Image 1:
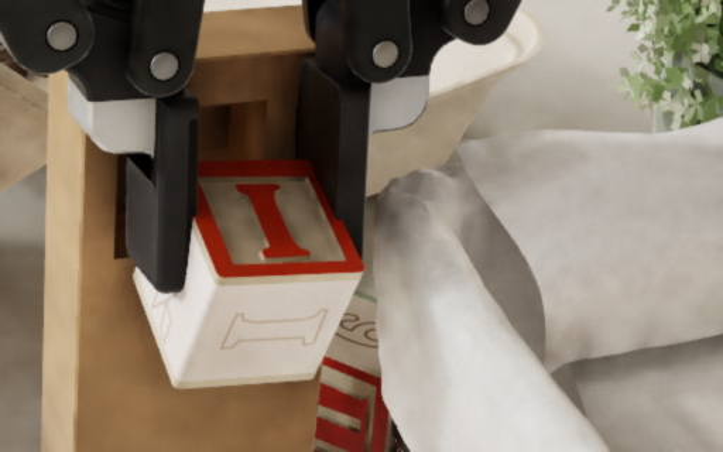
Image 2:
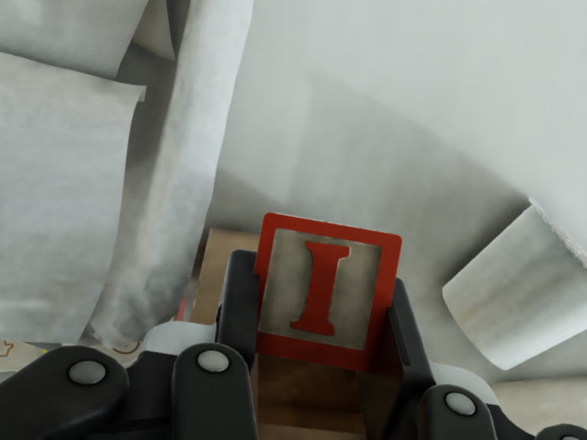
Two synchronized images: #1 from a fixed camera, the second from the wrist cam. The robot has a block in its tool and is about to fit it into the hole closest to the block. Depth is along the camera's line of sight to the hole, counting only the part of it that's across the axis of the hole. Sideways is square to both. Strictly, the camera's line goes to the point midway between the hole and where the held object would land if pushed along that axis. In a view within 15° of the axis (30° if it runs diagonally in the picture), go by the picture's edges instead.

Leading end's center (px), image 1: (221, 217)
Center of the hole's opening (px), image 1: (190, 179)
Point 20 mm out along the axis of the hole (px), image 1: (228, 227)
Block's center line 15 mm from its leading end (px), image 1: (245, 273)
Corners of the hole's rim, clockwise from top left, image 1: (119, 114), (267, 99), (256, 240), (113, 259)
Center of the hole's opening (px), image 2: (322, 386)
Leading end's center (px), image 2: (307, 346)
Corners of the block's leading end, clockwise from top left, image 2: (250, 324), (362, 343), (378, 374), (239, 350)
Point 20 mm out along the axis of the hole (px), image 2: (339, 309)
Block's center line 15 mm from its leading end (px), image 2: (319, 283)
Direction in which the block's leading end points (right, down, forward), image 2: [-0.17, 0.98, 0.01]
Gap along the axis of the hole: 6.6 mm
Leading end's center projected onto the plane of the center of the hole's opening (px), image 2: (302, 370)
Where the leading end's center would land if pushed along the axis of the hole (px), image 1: (209, 201)
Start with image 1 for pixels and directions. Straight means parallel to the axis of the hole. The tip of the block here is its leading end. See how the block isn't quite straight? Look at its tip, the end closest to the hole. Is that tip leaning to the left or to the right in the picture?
Right
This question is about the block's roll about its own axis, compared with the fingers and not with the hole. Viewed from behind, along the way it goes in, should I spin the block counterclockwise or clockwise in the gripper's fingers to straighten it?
counterclockwise
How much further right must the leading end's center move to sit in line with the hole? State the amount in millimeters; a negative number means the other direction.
-0.2
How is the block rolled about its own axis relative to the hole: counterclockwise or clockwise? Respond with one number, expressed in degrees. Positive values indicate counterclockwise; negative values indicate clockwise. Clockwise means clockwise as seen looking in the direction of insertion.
-6
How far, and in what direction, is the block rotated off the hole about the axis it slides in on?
6 degrees clockwise
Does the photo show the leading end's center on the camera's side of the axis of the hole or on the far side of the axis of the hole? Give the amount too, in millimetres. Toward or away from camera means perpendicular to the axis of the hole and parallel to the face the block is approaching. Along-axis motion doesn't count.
6.8 mm to the far side
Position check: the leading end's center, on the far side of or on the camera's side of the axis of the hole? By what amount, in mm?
6.8 mm to the far side
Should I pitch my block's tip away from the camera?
Yes.
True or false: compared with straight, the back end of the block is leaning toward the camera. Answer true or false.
false
